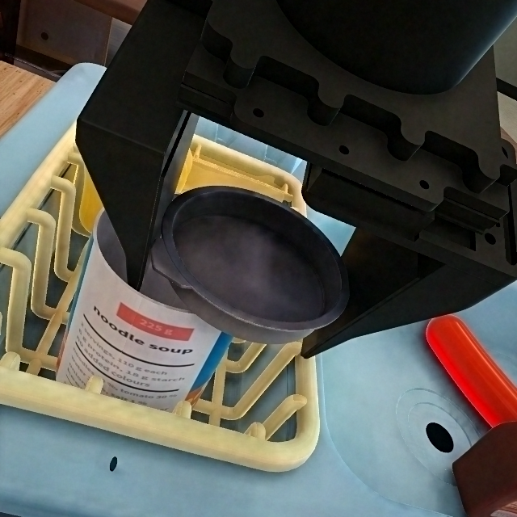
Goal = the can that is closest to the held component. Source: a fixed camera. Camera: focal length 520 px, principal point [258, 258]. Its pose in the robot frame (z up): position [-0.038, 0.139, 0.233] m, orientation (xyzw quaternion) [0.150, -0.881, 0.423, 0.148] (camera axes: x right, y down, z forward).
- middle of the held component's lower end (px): [247, 274]
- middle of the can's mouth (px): [184, 246]
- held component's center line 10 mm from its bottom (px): [258, 253]
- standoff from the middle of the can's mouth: 4.7 mm
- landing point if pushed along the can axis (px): [242, 283]
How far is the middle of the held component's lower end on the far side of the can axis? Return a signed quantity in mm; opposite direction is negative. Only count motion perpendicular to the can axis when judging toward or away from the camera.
-4.6
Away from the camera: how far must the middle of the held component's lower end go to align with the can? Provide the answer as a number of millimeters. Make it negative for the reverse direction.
4.6
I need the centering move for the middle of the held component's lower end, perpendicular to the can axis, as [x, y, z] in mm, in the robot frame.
[23.4, -6.4, 0.0]
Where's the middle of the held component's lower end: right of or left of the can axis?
right
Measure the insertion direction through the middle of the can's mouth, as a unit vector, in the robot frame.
[0.00, 0.00, -1.00]
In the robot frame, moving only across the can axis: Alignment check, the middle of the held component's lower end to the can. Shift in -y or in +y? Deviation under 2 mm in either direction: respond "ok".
-y
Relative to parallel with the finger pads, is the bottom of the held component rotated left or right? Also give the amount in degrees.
0°
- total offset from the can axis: 24.2 mm
